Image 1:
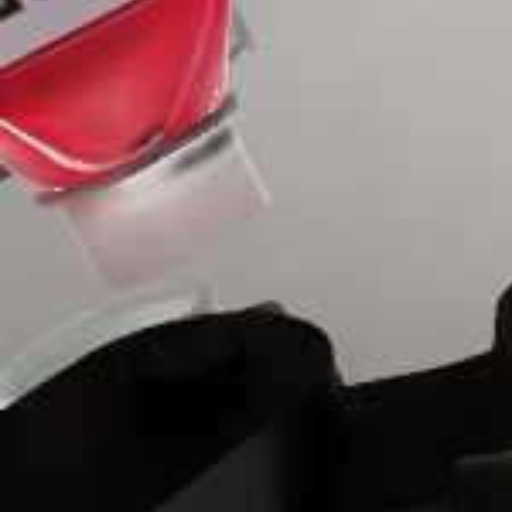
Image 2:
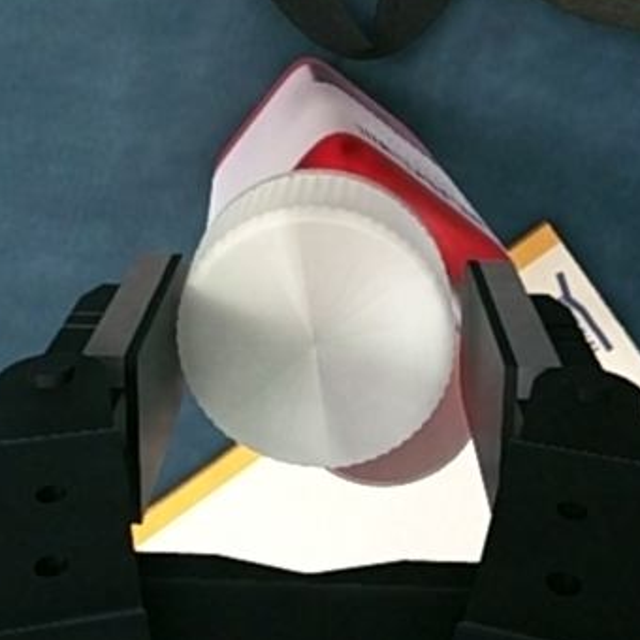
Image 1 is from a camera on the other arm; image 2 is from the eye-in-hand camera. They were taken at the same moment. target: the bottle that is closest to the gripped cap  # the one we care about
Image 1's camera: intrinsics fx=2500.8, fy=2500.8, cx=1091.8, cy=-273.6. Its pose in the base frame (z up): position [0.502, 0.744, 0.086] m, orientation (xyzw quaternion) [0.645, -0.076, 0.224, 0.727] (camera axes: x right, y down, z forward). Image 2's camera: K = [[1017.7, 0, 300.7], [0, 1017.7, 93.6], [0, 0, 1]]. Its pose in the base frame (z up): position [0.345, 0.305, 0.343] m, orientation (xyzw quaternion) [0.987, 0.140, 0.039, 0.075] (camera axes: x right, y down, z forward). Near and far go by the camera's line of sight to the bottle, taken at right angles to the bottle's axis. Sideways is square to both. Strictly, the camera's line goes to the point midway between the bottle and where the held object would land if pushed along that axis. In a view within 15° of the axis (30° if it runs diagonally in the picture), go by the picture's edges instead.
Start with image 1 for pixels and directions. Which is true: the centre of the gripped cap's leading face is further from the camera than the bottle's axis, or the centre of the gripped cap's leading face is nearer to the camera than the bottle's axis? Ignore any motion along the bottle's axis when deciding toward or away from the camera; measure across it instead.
Nearer
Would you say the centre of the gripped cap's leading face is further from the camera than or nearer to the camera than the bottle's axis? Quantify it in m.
0.0118 m nearer
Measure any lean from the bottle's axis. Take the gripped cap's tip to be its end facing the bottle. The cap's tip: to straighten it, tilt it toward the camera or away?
Away, by 5°.
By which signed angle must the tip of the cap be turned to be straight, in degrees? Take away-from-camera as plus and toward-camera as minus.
+5°
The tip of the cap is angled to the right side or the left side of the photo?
It is angled to the right side.
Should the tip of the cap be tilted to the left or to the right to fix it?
The tip should be tilted to the left.
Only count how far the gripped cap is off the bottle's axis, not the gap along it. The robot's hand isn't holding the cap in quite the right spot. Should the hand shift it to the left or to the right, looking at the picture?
It should shift it to the right.
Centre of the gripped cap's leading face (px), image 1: [103, 336]
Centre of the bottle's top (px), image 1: [185, 243]
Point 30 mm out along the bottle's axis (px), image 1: [255, 375]
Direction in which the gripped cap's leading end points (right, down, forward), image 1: [-0.31, -0.93, -0.21]
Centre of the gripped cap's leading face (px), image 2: [319, 292]
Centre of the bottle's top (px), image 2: [386, 394]
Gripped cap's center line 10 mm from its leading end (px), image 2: [317, 318]
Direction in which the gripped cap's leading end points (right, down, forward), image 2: [0.04, -0.20, 0.98]
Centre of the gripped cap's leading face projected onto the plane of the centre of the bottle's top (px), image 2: [316, 279]
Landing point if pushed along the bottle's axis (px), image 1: [88, 308]
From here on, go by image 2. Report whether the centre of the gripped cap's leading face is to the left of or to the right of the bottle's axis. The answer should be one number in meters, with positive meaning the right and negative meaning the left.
-0.0063
